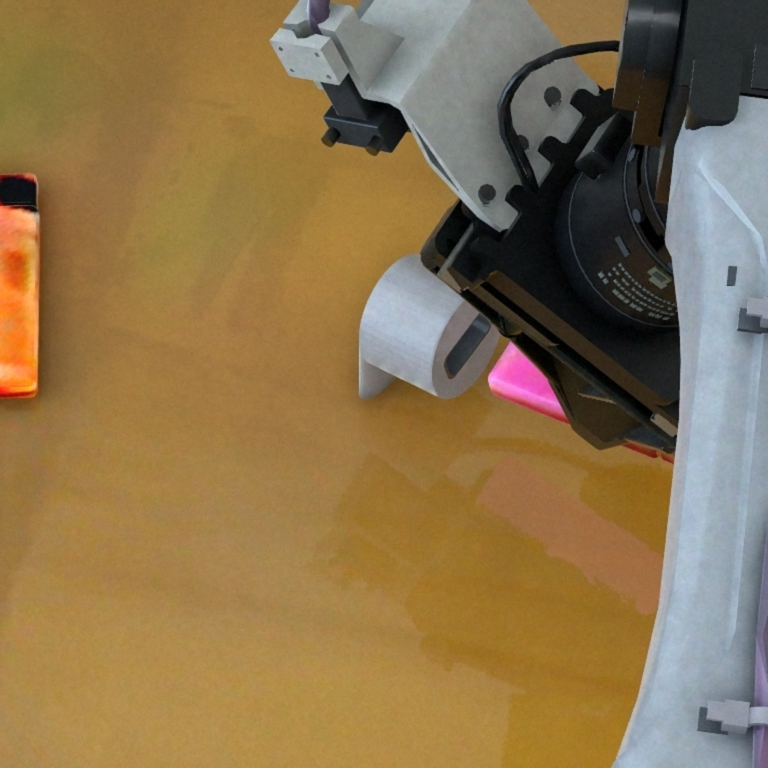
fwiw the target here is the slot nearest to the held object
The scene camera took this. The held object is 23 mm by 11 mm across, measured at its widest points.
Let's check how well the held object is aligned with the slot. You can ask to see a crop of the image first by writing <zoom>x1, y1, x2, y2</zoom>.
<zoom>440, 250, 590, 400</zoom>
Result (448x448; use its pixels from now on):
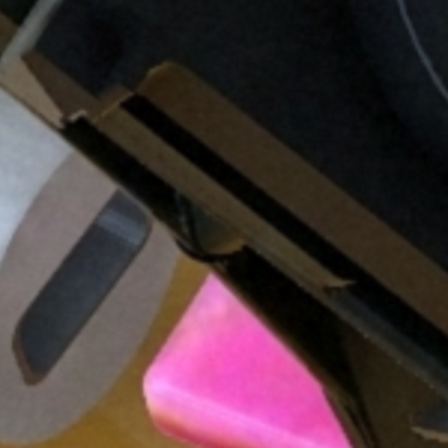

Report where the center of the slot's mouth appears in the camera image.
x=83, y=280

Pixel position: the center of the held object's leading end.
x=187, y=331

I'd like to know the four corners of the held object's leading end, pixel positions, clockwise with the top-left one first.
x=228, y=231, x=241, y=281, x=145, y=430, x=131, y=380

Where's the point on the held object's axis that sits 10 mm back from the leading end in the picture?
x=263, y=361

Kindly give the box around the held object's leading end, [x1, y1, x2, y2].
[131, 231, 241, 430]

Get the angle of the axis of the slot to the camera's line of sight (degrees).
63°

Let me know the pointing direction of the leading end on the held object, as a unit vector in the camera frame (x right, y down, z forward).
[-0.84, -0.34, 0.42]

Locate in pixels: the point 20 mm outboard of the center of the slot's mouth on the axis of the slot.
x=224, y=347

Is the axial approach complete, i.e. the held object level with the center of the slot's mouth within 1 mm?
No

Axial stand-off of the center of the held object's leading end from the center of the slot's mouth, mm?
16.4 mm

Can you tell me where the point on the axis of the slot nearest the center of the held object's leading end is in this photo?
x=199, y=334

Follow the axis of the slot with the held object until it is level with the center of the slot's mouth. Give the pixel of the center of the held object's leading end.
x=71, y=276

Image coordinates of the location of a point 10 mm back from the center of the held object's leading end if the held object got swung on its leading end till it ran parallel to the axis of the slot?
x=258, y=364

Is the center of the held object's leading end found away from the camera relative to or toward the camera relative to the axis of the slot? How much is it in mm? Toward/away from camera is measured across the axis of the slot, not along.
Toward, 3.1 mm

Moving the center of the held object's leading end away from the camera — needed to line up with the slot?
Yes

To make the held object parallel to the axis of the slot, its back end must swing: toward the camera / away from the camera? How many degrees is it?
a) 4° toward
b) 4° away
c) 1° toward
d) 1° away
a

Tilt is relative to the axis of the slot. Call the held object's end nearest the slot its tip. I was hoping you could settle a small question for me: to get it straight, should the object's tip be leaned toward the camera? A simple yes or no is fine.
No

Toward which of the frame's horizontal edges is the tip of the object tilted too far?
Toward the bottom edge

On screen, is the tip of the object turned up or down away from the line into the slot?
down

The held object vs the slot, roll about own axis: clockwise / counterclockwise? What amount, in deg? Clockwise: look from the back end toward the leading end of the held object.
Clockwise, 2°

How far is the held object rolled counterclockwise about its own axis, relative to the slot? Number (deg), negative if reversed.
-2

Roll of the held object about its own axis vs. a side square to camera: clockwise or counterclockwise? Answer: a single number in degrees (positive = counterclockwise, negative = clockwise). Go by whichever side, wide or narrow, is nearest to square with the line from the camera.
-27

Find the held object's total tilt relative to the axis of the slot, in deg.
5°
